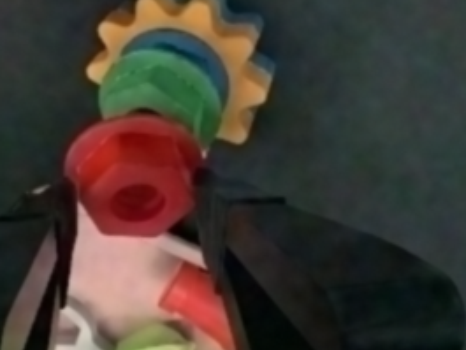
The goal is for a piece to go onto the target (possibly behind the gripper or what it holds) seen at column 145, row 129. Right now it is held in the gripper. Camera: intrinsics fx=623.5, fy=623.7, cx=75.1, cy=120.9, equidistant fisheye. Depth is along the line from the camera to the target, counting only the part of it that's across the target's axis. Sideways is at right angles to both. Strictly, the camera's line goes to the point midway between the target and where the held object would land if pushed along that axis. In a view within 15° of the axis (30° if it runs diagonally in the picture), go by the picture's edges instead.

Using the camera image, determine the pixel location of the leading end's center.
(133, 166)
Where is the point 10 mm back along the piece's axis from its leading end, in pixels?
(137, 195)
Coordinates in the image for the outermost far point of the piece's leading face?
(108, 211)
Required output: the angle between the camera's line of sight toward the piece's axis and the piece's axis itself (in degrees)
43 degrees
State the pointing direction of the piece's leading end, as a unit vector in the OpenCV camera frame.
[-0.01, -0.63, 0.78]
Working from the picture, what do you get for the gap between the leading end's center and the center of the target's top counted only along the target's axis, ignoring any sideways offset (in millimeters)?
9.7 mm
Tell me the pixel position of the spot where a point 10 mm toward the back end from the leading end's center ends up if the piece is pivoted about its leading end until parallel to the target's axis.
(119, 190)
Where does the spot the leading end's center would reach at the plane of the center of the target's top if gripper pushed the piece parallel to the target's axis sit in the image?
(146, 145)
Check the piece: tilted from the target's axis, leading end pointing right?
no
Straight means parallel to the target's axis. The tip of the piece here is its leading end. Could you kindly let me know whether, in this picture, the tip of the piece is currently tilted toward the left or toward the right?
The tip is tilted toward the left.
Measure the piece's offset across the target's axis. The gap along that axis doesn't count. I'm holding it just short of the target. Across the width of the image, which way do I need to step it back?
To the left.
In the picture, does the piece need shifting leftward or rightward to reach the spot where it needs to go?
It needs shifting leftward.
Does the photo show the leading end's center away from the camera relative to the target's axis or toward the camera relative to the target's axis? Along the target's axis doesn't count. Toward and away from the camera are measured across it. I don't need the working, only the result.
away
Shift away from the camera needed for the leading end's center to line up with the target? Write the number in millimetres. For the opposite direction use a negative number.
-4.3
